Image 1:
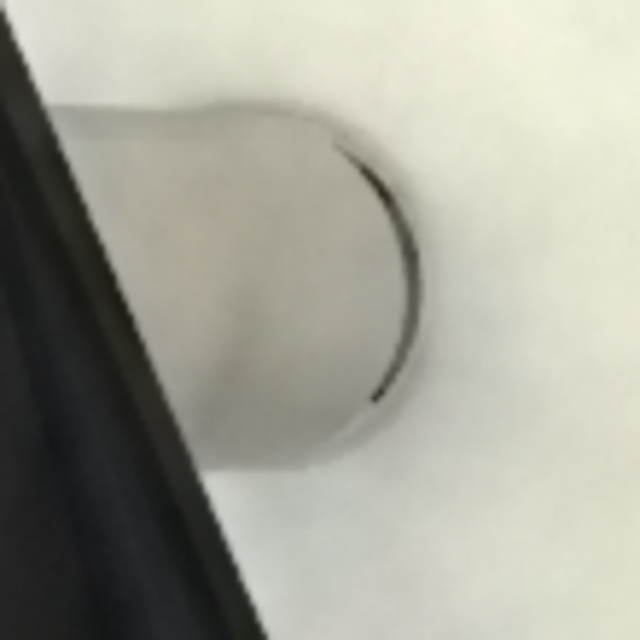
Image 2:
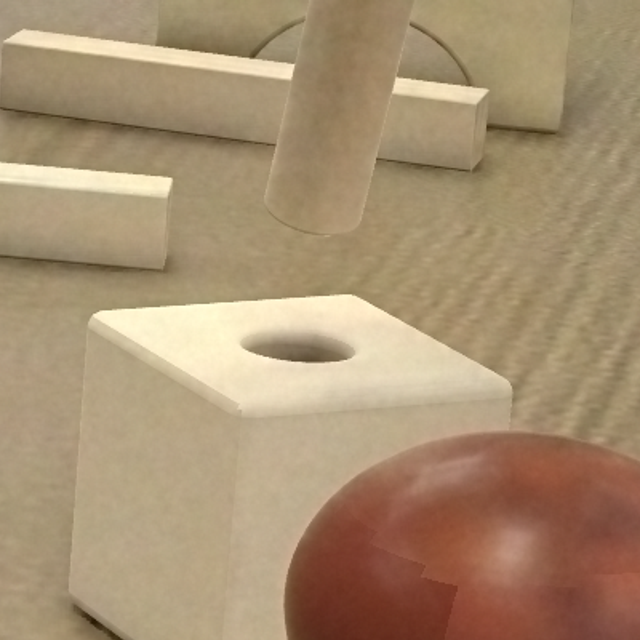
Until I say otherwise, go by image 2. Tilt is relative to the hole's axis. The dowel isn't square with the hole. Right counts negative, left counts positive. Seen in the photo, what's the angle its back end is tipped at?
-7.2°
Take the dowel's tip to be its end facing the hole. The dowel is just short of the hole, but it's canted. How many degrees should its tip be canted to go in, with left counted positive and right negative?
-7.2°
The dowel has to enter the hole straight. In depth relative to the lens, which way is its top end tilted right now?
Toward the lens
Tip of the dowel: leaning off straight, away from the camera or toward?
Away
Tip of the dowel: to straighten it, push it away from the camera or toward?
Toward
